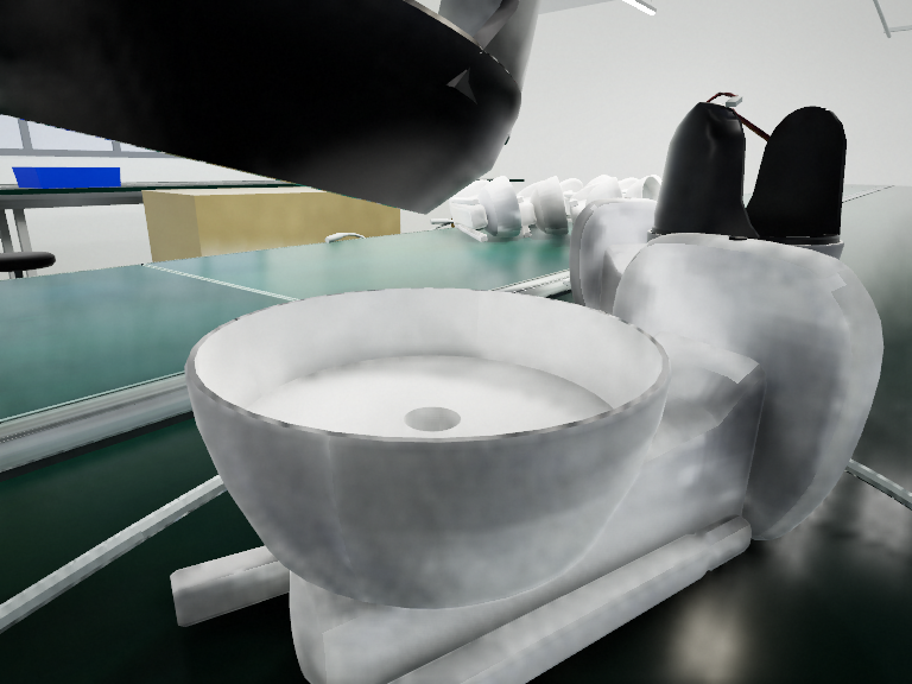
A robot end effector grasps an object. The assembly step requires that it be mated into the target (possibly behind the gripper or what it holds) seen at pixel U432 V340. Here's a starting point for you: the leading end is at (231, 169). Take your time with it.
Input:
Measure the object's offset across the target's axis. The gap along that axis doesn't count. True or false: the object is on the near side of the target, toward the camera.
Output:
True
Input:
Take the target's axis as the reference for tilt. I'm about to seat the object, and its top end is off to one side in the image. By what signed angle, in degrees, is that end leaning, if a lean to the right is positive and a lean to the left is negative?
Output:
13°
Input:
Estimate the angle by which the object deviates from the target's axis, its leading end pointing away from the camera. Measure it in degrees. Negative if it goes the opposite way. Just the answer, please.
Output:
-3
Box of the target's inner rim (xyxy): [196, 294, 662, 436]
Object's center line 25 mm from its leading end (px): (255, 2)
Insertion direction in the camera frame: [0.00, 0.96, 0.29]
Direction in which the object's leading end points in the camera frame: [-0.22, 0.95, 0.20]
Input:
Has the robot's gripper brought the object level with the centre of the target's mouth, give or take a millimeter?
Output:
No
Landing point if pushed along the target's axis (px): (252, 360)
